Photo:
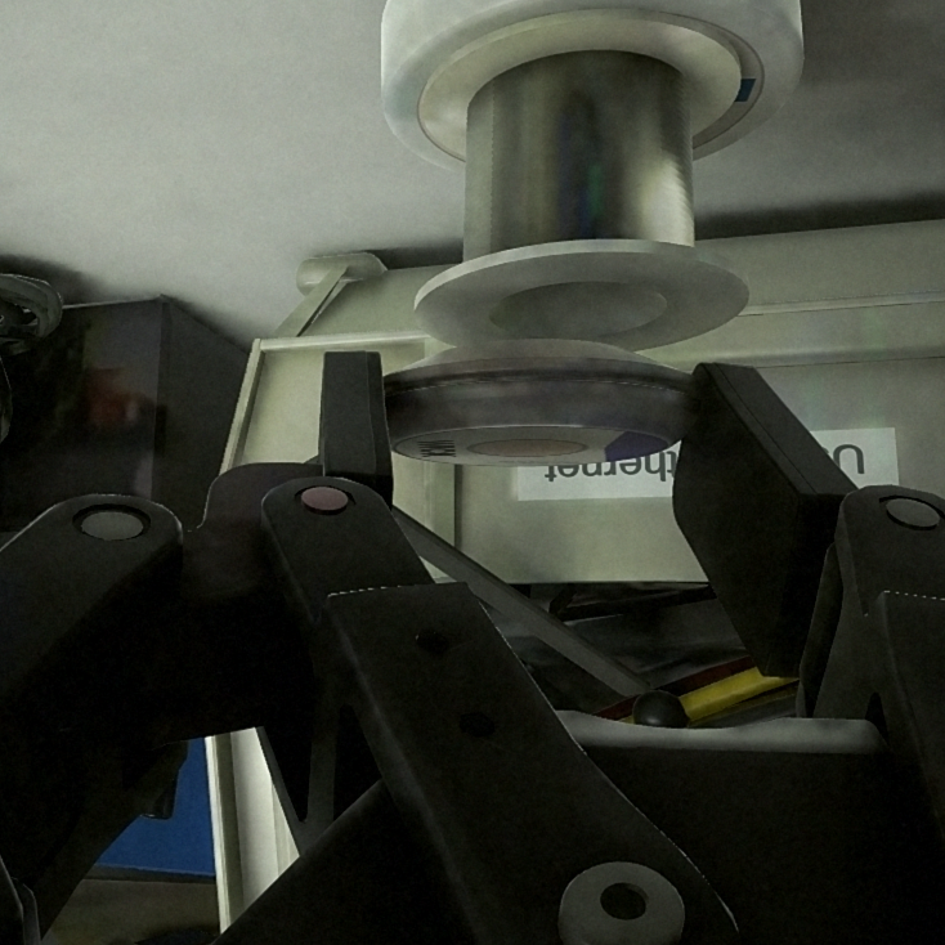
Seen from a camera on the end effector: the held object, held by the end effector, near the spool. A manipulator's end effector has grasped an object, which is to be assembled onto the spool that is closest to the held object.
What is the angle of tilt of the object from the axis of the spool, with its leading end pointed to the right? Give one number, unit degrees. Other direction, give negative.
-1

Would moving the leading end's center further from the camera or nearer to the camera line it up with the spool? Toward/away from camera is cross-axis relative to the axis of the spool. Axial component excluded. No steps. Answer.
Further

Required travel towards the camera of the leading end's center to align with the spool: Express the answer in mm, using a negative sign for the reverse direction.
-3.3

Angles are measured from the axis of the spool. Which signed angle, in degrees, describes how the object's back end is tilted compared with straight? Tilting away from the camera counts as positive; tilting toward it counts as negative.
+4°

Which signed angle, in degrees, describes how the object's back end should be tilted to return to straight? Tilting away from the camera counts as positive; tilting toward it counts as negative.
-4°

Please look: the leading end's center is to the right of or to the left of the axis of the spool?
Left

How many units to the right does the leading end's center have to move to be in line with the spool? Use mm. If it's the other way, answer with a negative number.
6.3

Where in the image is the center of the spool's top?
(577, 312)

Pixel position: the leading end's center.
(528, 362)

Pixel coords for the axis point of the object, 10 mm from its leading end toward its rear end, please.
(529, 438)

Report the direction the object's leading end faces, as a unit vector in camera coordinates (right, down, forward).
[0.02, -0.99, 0.17]

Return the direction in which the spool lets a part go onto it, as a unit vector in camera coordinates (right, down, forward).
[0.04, -0.97, 0.24]

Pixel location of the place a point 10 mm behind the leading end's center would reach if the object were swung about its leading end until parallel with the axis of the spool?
(529, 437)

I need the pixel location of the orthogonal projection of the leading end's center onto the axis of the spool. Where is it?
(578, 368)

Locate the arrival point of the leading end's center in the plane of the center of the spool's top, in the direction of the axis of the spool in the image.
(528, 306)
